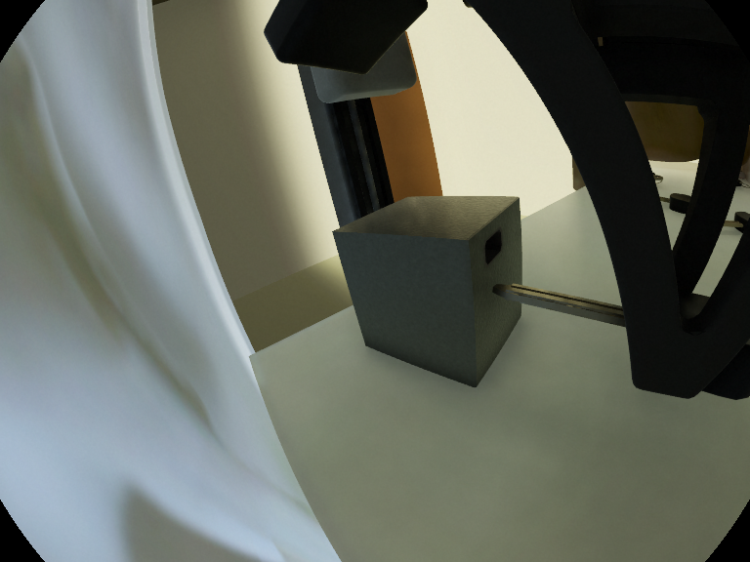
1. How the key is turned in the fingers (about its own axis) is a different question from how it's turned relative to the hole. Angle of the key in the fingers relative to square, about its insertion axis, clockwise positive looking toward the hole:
+6°
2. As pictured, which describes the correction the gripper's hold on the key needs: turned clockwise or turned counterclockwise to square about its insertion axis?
It needs to be turned counterclockwise.
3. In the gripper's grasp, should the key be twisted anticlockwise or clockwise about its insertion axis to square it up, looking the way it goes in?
Anticlockwise
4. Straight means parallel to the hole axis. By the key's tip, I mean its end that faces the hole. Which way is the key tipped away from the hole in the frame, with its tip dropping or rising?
rising
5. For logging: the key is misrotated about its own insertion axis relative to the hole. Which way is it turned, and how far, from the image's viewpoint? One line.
clockwise 14 degrees
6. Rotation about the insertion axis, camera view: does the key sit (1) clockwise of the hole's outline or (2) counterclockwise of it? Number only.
1
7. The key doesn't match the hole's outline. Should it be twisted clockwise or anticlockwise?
anticlockwise
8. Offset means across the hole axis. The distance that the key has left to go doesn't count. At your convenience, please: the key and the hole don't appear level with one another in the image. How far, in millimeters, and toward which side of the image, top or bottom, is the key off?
Toward the bottom, 10.8 mm
